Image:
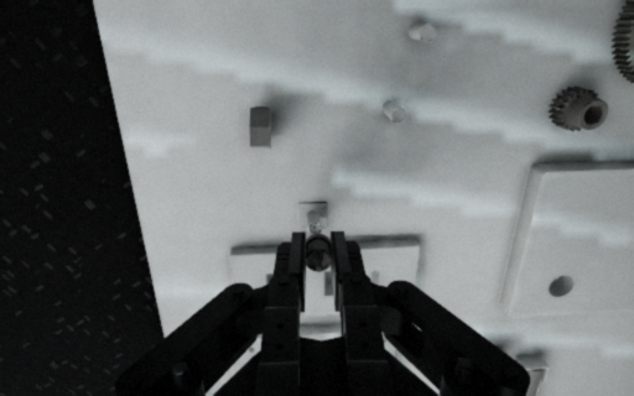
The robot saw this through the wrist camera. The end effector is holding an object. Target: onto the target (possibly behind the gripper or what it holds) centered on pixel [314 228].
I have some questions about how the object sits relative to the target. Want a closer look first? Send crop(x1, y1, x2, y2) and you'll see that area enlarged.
crop(280, 190, 410, 320)
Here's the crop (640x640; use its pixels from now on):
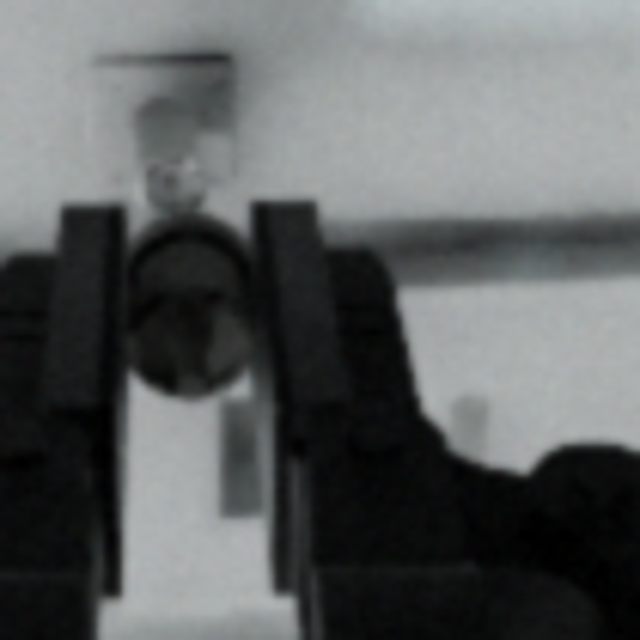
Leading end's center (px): [188, 269]
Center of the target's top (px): [172, 189]
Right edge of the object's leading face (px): [255, 260]
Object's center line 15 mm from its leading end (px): [190, 346]
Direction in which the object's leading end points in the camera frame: [-0.01, -0.42, 0.91]
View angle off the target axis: 29 deg
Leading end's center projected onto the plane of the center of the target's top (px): [179, 212]
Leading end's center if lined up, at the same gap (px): [181, 245]
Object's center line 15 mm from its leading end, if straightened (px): [200, 346]
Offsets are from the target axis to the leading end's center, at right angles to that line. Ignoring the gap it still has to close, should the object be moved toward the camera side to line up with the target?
Yes
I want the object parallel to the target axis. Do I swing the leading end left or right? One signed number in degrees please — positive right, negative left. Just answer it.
-4
